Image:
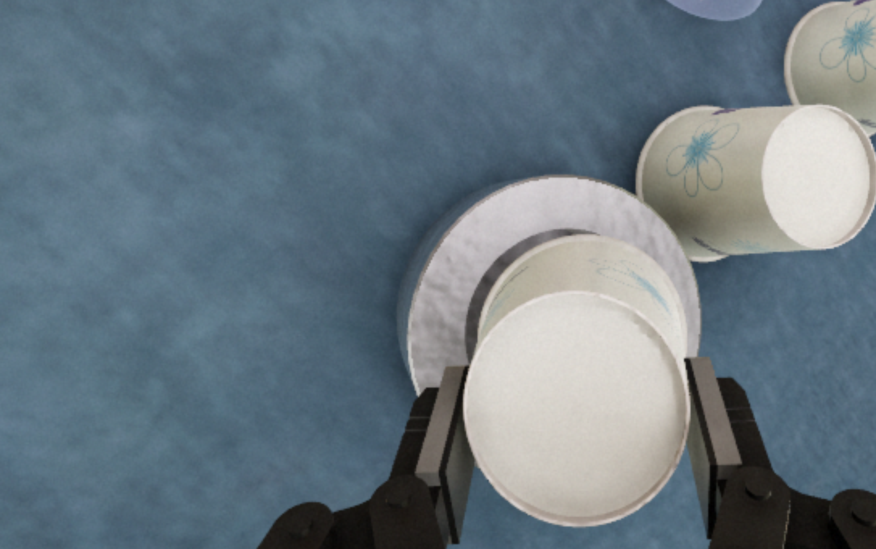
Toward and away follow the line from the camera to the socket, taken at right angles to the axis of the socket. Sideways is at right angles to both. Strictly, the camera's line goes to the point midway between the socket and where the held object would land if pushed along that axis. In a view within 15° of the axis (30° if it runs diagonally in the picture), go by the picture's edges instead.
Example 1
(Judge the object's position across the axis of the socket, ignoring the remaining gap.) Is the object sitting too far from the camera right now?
Yes
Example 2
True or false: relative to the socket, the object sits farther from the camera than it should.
True
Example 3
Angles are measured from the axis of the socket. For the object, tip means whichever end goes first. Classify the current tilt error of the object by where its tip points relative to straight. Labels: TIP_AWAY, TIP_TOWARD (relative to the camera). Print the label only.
TIP_AWAY
